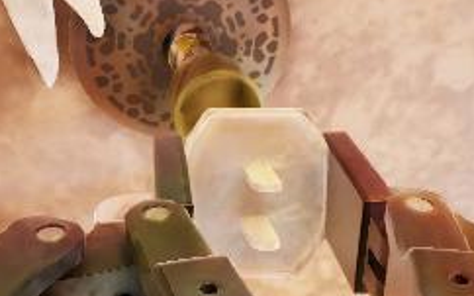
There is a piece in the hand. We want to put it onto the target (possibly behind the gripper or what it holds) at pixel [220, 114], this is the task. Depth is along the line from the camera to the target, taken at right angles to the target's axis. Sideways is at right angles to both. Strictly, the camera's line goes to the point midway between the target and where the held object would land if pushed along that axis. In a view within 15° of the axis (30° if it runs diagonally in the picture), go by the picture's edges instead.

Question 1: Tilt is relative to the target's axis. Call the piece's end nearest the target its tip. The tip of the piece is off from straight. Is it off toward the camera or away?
away
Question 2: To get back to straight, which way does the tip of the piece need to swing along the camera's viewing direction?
Toward the camera
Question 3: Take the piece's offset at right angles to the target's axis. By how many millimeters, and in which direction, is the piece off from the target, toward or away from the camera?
7 mm toward the camera
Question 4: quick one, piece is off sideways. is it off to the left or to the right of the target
to the left
